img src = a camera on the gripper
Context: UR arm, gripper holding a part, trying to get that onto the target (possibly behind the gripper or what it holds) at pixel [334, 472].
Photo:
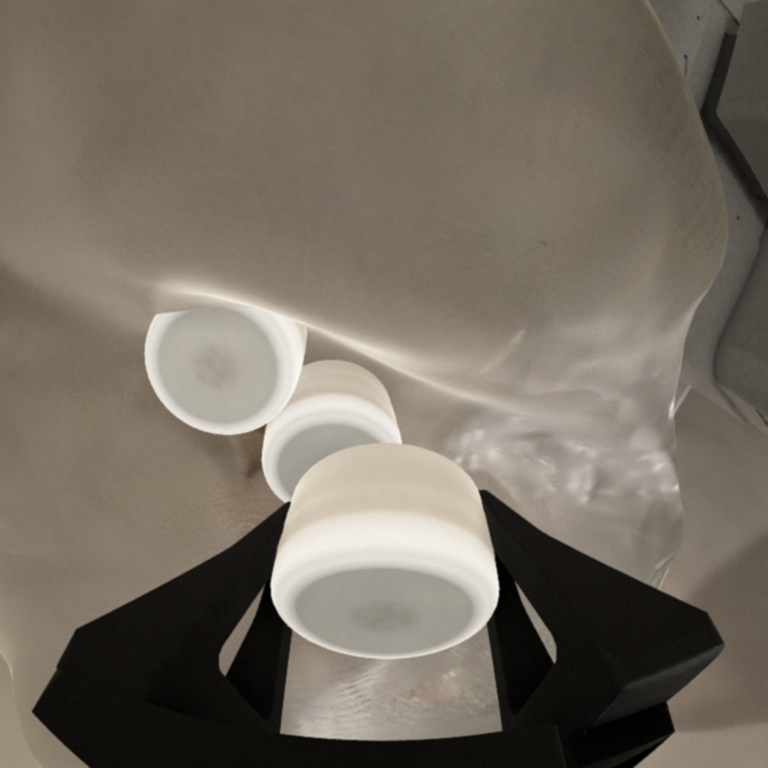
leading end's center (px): [386, 520]
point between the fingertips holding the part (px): [386, 513]
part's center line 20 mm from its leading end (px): [385, 578]
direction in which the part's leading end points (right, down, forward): [0.02, -0.44, 0.90]
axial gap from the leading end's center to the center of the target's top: 33.7 mm
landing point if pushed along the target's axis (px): [372, 451]
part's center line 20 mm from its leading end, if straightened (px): [398, 577]
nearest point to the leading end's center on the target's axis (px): [338, 542]
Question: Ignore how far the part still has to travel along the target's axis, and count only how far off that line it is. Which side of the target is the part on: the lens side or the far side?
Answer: the lens side
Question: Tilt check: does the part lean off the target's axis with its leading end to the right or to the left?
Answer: right
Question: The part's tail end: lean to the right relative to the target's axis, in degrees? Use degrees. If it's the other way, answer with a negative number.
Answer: -9
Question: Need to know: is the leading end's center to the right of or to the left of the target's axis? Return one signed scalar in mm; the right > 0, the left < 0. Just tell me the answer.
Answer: 14.2
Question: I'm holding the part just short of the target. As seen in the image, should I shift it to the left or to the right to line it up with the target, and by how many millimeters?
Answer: To the left, 14.2 mm
